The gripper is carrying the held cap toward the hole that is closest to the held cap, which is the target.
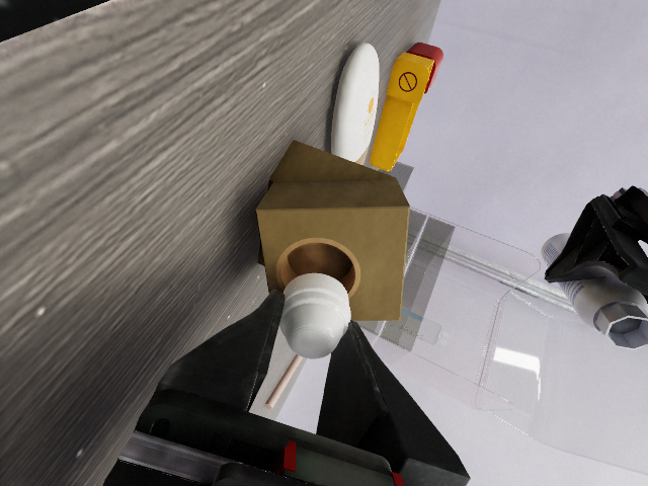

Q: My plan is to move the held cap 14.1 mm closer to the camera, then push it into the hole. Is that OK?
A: Yes. It's already straight, so go ahead.
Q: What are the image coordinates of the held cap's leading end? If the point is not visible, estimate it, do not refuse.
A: (315, 300)
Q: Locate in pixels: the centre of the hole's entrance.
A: (318, 275)
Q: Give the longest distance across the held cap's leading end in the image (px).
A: 66
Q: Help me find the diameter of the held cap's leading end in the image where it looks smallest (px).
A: 52
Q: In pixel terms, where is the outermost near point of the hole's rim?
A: (322, 242)
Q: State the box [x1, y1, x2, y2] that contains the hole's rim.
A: [281, 242, 355, 304]
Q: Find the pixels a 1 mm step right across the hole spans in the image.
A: 2.0
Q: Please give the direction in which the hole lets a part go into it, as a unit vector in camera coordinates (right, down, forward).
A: [0.06, -0.47, 0.88]
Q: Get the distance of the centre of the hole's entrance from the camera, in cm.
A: 15.8 cm
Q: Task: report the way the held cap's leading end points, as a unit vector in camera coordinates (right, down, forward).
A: [0.04, -0.48, 0.88]
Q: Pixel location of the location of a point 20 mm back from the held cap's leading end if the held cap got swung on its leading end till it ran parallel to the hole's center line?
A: (312, 327)
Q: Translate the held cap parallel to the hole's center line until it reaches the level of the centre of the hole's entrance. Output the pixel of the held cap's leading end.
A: (315, 297)
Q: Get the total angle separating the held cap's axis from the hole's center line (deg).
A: 1
